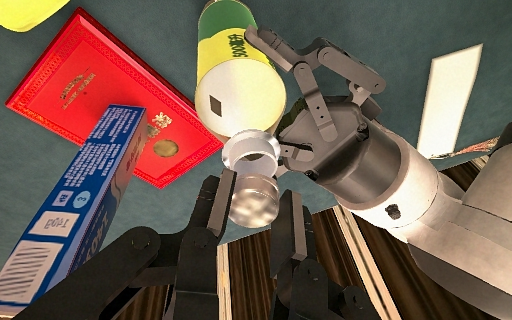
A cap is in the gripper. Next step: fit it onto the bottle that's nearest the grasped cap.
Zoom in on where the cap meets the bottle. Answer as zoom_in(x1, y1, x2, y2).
zoom_in(200, 140, 300, 240)
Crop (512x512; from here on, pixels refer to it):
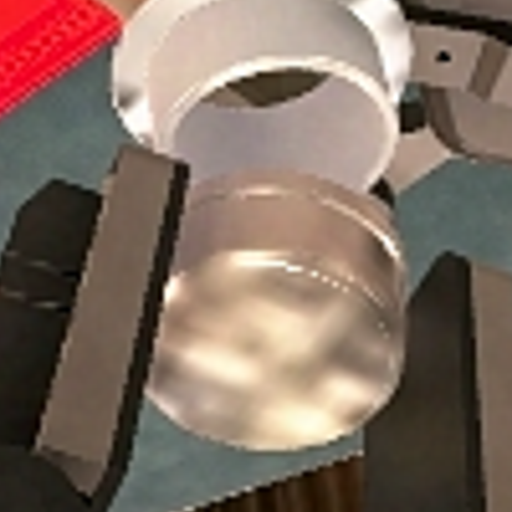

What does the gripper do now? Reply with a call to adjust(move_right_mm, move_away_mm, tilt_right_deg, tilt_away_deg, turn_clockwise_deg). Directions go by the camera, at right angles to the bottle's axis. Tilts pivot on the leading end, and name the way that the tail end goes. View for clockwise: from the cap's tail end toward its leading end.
adjust(2.8, -12.6, 9, 11, 0)

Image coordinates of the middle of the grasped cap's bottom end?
(271, 273)

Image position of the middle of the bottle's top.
(278, 149)

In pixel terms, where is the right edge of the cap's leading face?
(406, 264)

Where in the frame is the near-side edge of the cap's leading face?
(256, 166)

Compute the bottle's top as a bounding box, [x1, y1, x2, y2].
[155, 56, 400, 231]

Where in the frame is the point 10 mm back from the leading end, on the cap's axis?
(266, 342)

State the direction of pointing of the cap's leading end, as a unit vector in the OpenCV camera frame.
[0.04, -0.57, 0.82]

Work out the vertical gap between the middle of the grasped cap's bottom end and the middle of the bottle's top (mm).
5.4

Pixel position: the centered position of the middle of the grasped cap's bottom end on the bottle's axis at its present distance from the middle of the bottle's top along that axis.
(285, 189)

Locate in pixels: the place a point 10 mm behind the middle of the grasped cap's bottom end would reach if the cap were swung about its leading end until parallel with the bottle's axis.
(285, 353)

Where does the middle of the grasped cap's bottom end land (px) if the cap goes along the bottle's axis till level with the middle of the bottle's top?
(265, 234)

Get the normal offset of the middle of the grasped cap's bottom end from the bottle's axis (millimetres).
12.9
